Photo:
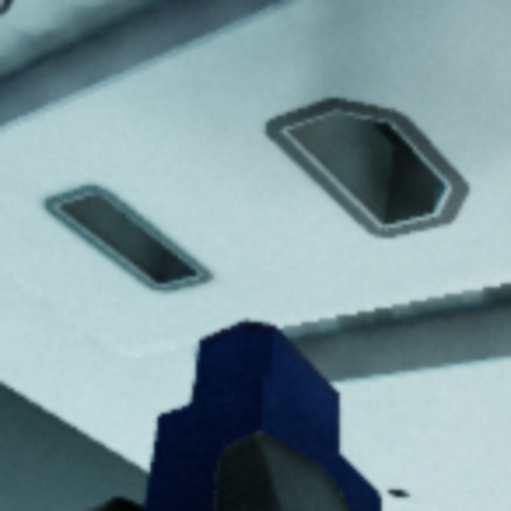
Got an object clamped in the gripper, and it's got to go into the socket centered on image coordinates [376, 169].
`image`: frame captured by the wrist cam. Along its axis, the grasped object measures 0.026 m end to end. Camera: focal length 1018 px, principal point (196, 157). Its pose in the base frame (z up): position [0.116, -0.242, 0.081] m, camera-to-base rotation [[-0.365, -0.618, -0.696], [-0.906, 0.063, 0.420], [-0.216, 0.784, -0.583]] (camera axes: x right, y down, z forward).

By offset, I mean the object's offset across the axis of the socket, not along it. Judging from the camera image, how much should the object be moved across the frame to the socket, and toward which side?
6.8 mm toward the right
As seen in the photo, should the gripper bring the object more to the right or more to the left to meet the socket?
It should bring it more to the right.
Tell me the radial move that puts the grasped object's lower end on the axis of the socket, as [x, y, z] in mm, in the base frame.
[9.2, -10.9, 0.0]
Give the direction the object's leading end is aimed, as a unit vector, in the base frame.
[-0.19, 0.20, -0.96]
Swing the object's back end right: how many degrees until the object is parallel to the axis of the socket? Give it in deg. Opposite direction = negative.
-6.8
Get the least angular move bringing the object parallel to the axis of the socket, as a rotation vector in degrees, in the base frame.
[-12, -11, 0]
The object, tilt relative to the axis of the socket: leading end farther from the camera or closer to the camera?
Farther
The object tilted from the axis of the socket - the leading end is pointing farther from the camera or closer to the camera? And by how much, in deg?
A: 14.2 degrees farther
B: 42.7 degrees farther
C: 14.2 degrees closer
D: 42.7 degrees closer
A
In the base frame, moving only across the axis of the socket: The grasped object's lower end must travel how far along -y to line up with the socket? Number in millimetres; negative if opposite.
10.9
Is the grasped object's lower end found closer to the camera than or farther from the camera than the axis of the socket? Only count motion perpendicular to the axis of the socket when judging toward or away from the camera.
Farther
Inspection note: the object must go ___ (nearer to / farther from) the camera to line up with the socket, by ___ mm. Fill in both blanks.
Nearer to, 12.5 mm
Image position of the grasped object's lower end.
(275, 372)
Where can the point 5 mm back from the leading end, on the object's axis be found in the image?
(273, 411)
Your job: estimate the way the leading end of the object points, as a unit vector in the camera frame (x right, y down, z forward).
[0.10, -0.63, 0.77]
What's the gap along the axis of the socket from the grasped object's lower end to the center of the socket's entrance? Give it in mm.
19.0 mm
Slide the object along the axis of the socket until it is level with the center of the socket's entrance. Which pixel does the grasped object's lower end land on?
(303, 223)
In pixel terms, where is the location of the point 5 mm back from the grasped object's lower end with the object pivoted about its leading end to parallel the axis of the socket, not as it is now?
(267, 416)
